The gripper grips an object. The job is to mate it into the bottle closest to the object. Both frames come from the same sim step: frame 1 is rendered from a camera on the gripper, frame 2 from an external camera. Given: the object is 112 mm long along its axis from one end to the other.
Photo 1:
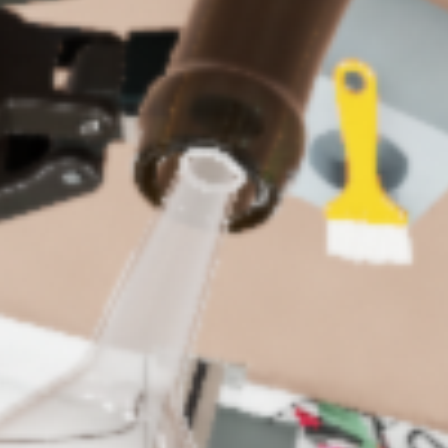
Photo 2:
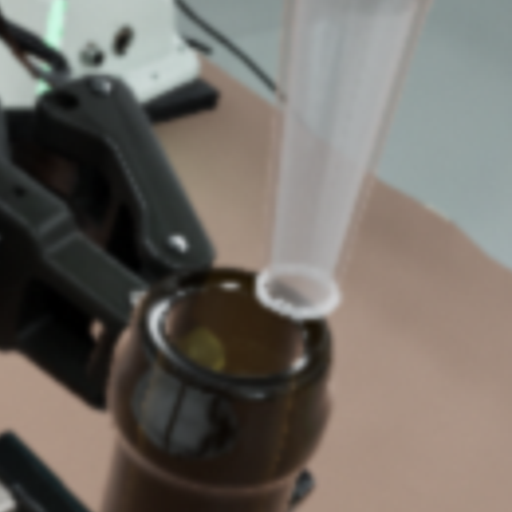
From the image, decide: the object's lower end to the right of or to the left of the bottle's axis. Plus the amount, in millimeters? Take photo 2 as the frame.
right, 7.1 mm
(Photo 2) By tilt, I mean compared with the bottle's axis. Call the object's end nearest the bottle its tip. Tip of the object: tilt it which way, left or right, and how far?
4° to the left
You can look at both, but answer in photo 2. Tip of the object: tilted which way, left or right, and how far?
4° to the right
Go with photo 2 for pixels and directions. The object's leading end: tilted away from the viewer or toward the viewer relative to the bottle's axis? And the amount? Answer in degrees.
toward, 1°
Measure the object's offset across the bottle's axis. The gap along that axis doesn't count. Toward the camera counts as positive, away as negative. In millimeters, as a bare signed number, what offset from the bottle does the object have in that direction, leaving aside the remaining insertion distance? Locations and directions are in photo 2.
-7.6
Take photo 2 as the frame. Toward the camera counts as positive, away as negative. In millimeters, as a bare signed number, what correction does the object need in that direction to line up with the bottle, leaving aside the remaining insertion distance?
7.6
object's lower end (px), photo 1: (212, 167)
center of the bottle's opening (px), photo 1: (204, 189)
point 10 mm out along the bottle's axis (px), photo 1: (190, 231)
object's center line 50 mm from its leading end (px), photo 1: (116, 412)
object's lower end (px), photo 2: (296, 295)
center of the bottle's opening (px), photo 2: (236, 326)
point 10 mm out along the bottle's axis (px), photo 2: (250, 268)
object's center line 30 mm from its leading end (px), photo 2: (335, 96)
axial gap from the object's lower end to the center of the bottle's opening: 2.4 mm
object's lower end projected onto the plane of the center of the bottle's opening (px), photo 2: (292, 308)
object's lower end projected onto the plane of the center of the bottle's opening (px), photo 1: (216, 157)
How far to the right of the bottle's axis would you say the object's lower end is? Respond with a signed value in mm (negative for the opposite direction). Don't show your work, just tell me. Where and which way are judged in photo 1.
0.3
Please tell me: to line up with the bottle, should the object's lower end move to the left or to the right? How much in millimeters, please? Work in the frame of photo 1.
left, 0.3 mm
